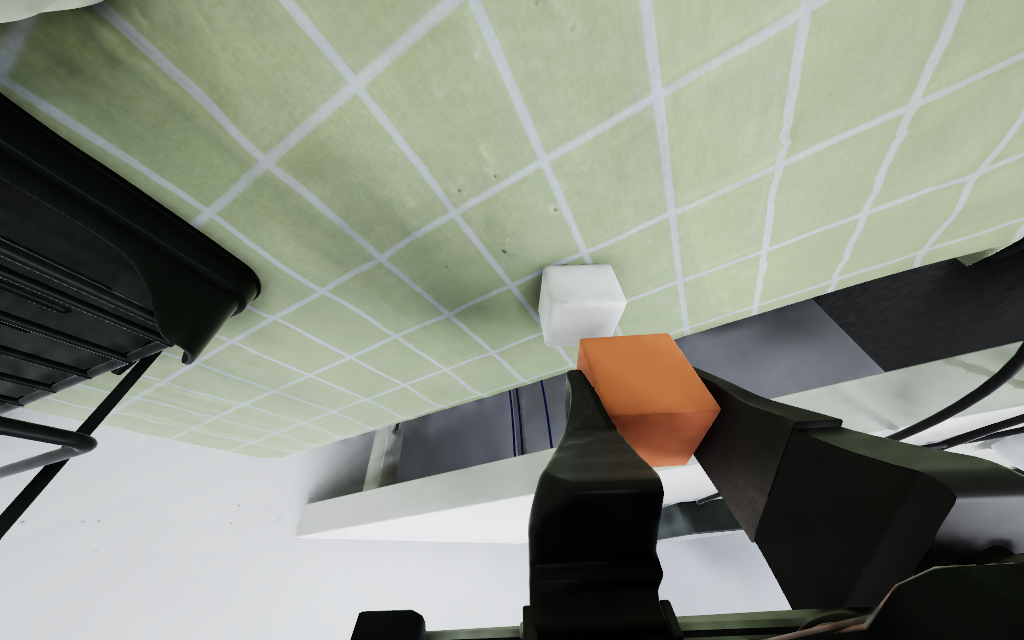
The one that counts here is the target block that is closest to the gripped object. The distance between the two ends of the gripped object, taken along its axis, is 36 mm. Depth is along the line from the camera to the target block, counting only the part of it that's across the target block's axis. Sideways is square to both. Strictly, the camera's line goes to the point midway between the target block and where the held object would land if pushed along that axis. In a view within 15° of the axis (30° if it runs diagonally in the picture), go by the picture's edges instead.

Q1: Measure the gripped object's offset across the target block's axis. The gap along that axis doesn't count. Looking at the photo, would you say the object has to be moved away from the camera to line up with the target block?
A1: No
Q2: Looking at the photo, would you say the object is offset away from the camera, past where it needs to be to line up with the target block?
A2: Yes
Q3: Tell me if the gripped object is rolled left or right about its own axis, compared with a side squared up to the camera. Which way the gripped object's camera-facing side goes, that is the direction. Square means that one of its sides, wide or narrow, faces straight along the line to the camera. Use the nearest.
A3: right
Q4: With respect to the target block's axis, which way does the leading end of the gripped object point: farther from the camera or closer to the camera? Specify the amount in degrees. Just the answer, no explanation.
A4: 12 degrees farther
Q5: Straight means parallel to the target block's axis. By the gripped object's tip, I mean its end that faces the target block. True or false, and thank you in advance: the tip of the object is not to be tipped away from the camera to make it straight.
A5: True
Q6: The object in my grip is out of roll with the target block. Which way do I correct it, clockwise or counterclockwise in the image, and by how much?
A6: Clockwise, by 4°.
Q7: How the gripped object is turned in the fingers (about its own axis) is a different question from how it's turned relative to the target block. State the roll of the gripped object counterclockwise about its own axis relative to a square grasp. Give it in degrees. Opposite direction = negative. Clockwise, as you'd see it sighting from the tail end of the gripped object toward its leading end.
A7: 2
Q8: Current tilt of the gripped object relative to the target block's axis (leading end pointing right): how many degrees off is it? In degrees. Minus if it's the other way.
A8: -2
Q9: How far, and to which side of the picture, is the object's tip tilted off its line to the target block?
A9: 2° to the left
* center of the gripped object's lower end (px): (617, 365)
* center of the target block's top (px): (583, 328)
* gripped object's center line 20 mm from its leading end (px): (633, 404)
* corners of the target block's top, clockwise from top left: (553, 306), (628, 303), (609, 345), (545, 348)
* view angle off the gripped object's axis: 51 degrees
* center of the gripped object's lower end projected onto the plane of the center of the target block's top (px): (604, 328)
